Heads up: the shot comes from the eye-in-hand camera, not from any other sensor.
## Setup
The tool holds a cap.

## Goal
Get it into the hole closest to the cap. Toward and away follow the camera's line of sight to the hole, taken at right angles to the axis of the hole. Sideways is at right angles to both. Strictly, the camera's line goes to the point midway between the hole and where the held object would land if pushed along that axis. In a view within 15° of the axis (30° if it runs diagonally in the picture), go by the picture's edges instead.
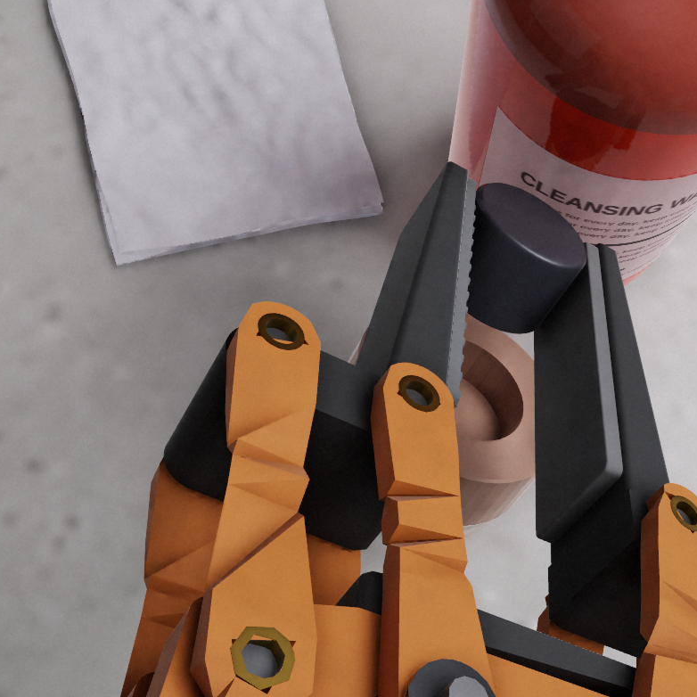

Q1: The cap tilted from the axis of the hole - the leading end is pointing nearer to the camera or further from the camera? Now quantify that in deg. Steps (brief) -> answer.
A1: If it were straight, the cap would be seen about 55° from end-on
It's seen about 63° from end-on
Its back end leans 63 - 55 = 8° further from the camera, so its leading end points nearer to the camera
So: Nearer, 8°

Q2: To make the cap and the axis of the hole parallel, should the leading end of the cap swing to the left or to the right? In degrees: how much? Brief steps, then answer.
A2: Leading end at (486, 290)
10 mm back along its center line: (512, 254)
If it were straight, that would be at (509, 256)
The difference has a component of 1.1 px to the right
At about 4.99 px/mm, that's 1.1 / 4.99 = 0.2 mm
Its back end leans asin(0.2 / 10) = 1° that way, so its leading end points to the left
So: Right, 1°
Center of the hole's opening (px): (465, 386)
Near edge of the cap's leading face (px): (468, 315)
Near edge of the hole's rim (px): (439, 425)
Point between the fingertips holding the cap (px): (508, 251)
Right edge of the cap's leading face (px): (538, 327)
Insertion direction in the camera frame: [-0.48, 0.68, 0.55]
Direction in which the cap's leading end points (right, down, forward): [-0.54, 0.73, 0.43]
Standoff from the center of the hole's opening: 26.1 mm
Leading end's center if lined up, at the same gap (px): (520, 307)
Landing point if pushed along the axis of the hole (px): (432, 370)
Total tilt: 8°
